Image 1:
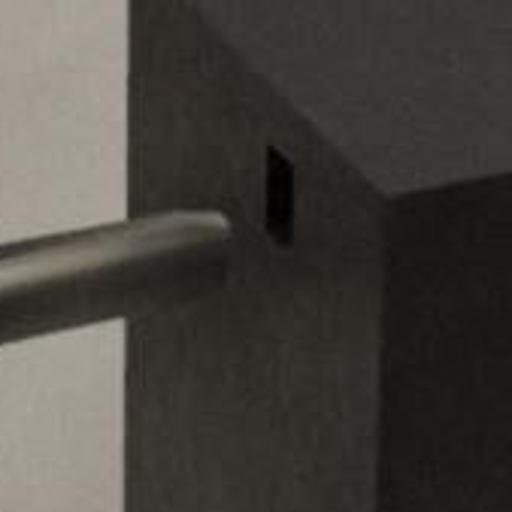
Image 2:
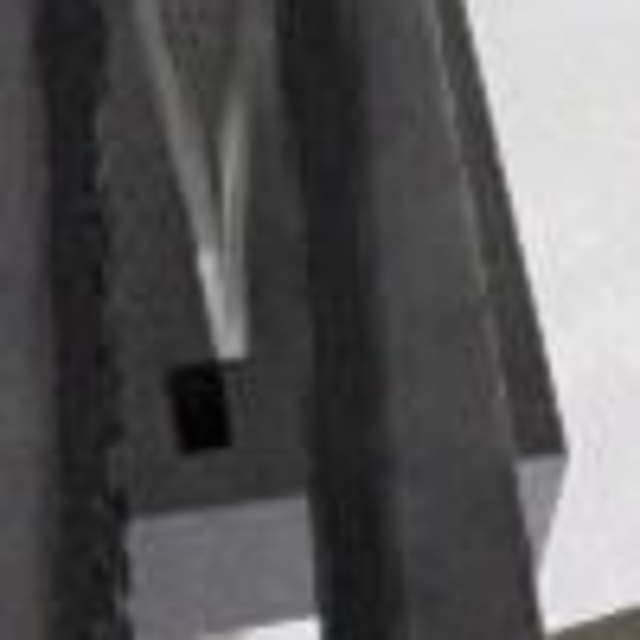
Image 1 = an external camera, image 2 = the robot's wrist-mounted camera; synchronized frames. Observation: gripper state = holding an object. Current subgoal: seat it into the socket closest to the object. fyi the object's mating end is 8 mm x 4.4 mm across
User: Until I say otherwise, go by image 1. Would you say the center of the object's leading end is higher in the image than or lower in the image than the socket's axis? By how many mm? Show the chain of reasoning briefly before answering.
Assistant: Leading end at (223, 248), socket at (279, 199)
Gap along the axis ≈ 3.3 mm
Pushed straight in, it lands at (258, 241)
Its miss has a component of 36.1 px toward the bottom of the picture
Scale that way ≈ 11.49 px/mm
Offset = 36.1 / 11.49 = 3.1 mm
Answer: 3.1 mm lower
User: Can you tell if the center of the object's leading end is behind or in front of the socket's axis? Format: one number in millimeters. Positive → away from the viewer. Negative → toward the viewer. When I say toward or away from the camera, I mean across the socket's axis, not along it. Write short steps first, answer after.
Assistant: Image 1: leading end at (223, 248), socket at (279, 199)
Image 2: leading end at (230, 327), socket at (197, 407)
Let g be the gap along the axis, d the offset away from image 1's camera, and s the offset downward in image 1
s ≈ 3.1 mm
In image 1 it looks 5.6 mm out along the axis: 0.92 g + 0.38 d = 5.6
In image 2 it looks 4.3 mm across the axis (right is positive): 0.88 d - 0.48 s = 4.3
Solving: g = 3.4 mm, d = 6.6 mm
Answer: 6.6
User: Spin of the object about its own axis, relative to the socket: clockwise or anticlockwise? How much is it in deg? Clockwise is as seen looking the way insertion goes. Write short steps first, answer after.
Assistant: Across its leading end, its midline runs from (222, 280) to (225, 215)
Matched to the socket, that would run from (223, 282) to (224, 214)
So it's rolled about 4° clockwise
Answer: 4° clockwise
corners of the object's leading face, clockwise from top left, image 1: (219, 208), (231, 223), (228, 288), (216, 273)
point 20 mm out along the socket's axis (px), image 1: (67, 243)
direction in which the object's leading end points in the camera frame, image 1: [0.90, -0.16, 0.40]
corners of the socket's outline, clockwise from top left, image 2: (163, 368), (219, 360), (232, 447), (175, 455)
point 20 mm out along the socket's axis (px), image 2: (181, 318)
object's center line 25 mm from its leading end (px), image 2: (216, 199)
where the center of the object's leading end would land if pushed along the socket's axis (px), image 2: (231, 342)
